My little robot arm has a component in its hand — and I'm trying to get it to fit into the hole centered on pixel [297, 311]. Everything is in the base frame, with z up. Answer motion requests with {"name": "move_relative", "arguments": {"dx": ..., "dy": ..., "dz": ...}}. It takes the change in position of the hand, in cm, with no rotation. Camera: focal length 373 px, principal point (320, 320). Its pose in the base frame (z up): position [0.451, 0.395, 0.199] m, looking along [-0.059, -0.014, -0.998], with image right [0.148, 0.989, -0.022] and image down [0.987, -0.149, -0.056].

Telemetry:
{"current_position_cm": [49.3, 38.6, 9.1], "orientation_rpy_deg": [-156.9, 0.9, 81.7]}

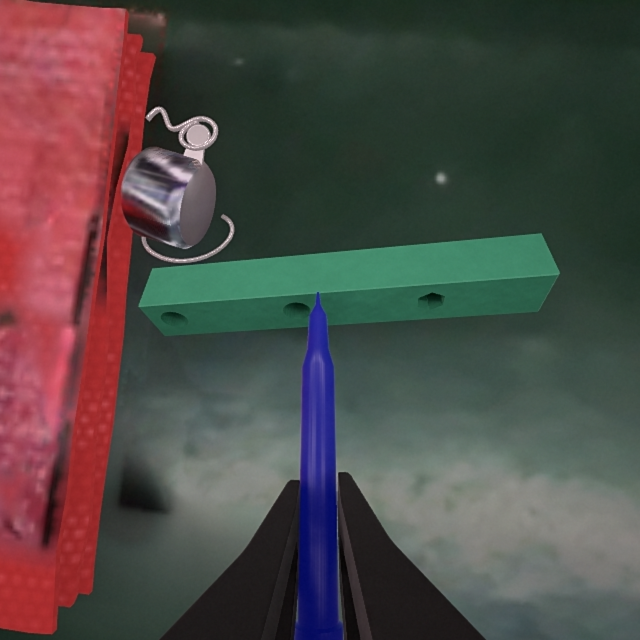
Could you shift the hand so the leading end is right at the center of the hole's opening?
{"name": "move_relative", "arguments": {"dx": 0.4, "dy": -0.9, "dz": -1.5}}
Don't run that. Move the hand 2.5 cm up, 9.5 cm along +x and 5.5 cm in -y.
{"name": "move_relative", "arguments": {"dx": 9.5, "dy": -5.5, "dz": 2.5}}
